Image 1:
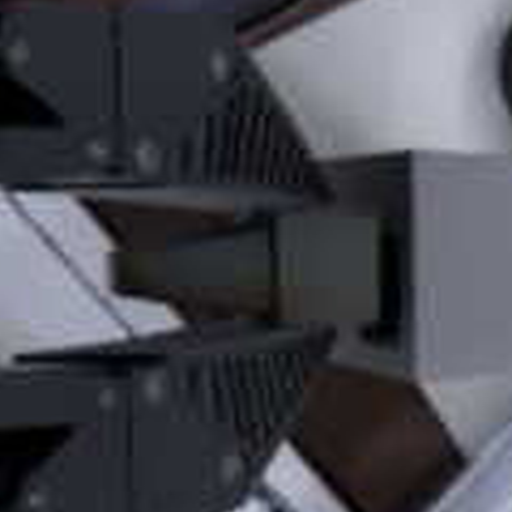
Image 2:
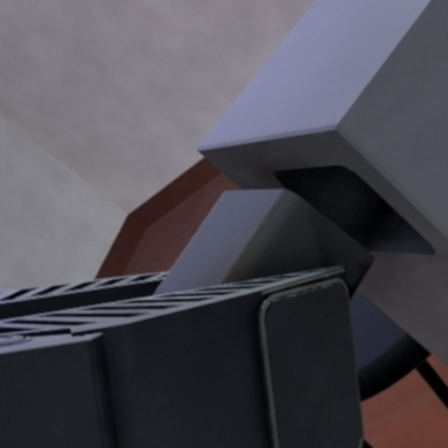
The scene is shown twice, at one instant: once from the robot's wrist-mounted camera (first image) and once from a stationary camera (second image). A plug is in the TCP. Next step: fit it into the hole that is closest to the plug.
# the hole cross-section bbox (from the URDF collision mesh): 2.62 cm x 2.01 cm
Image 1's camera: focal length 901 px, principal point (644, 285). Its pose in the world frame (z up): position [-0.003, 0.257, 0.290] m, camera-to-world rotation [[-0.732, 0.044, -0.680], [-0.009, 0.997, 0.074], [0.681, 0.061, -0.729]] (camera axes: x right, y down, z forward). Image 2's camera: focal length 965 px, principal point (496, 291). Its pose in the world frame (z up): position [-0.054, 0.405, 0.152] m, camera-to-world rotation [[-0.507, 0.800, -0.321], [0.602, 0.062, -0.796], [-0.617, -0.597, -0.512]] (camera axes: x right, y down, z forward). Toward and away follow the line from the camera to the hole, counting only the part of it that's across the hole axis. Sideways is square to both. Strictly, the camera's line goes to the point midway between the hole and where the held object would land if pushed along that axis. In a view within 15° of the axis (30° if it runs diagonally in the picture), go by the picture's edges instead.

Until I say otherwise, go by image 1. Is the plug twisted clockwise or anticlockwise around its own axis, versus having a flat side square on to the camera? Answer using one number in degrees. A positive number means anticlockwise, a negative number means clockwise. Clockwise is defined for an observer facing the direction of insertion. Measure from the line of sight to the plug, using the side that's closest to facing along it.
-5
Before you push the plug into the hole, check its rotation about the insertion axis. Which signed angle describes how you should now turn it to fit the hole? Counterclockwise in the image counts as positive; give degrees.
+2°
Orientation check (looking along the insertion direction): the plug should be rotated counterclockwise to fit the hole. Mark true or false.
True
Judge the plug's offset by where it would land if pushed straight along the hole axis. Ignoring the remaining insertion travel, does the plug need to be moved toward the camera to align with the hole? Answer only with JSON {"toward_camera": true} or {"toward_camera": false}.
{"toward_camera": false}
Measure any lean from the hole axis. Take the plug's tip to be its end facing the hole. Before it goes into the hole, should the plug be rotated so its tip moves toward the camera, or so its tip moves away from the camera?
It should be rotated so its tip moves away from the camera.
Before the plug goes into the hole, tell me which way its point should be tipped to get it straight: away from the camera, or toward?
Away
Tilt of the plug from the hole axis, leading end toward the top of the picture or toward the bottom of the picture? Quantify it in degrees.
0 degrees
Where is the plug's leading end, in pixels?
(362, 264)
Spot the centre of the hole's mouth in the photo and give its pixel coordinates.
(378, 290)
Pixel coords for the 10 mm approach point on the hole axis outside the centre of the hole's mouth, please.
(336, 292)
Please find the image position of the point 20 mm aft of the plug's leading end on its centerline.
(269, 267)
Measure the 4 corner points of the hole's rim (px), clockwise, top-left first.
(357, 232), (398, 233), (400, 351), (359, 342)
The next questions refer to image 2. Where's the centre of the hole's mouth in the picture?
(352, 211)
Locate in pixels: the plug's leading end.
(297, 225)
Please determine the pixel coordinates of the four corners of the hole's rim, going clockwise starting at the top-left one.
(267, 171), (347, 164), (442, 255), (356, 250)
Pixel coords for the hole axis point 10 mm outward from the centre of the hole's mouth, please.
(314, 263)
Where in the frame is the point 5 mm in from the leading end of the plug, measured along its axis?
(281, 251)
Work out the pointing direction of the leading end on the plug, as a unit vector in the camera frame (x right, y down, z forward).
[0.46, -0.84, 0.29]
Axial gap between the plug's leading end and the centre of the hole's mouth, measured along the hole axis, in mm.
5.3 mm
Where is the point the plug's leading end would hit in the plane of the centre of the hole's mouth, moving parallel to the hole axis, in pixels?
(317, 198)
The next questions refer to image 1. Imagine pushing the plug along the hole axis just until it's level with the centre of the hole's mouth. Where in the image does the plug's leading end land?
(384, 263)
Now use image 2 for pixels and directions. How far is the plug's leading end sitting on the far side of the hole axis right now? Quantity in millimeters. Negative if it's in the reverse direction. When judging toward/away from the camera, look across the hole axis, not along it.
4.7
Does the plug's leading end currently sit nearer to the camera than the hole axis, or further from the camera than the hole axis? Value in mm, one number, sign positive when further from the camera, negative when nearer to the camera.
4.7
